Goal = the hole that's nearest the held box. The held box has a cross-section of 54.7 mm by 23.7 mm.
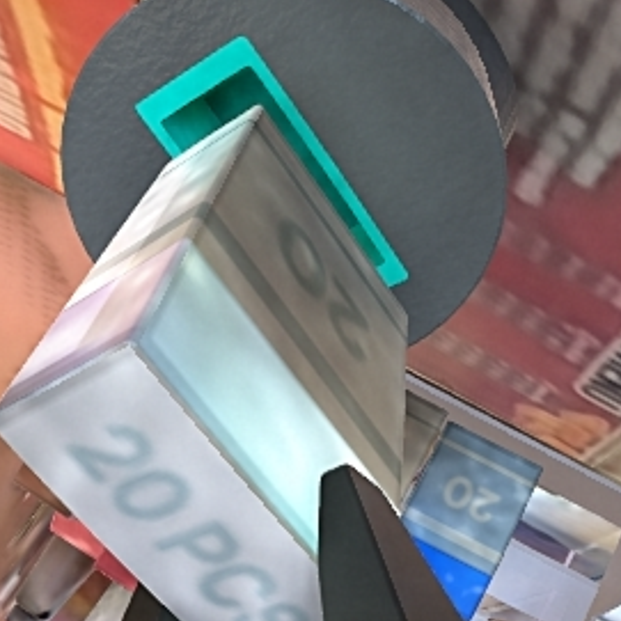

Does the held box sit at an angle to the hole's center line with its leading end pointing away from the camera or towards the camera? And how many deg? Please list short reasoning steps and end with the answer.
If it were straight, the held box would be seen about 30° from end-on
It's seen about 27° from end-on
Its rear end leans 30 - 27 = 3° towards the camera, so its leading end points away from the camera
Answer: Away, 3°

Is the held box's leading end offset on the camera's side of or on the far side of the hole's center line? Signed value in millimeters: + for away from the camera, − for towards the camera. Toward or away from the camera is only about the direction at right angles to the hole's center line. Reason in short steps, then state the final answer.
Leading end at (290, 241), hole at (275, 192)
Gap along the axis ≈ 24.4 mm
Pushed straight in, it lands at (305, 189)
Its miss has a component of 12.3 px towards the camera
Scale that way ≈ 3.87 px/mm
Offset = 12.3 / 3.87 = 3.2 mm
Answer: -3.2

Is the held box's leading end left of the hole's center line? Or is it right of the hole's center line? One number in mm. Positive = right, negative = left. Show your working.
Leading end at (290, 241), hole at (275, 192)
Gap along the axis ≈ 24.4 mm
Pushed straight in, it lands at (305, 189)
Its miss has a component of 28.3 px right
Scale that way ≈ 4.35 px/mm
Offset = 28.3 / 4.35 = 6.5 mm
Answer: 6.5

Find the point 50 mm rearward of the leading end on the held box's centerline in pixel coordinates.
(248, 382)

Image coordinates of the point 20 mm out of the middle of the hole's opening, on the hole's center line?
(259, 233)

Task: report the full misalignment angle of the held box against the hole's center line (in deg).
4°
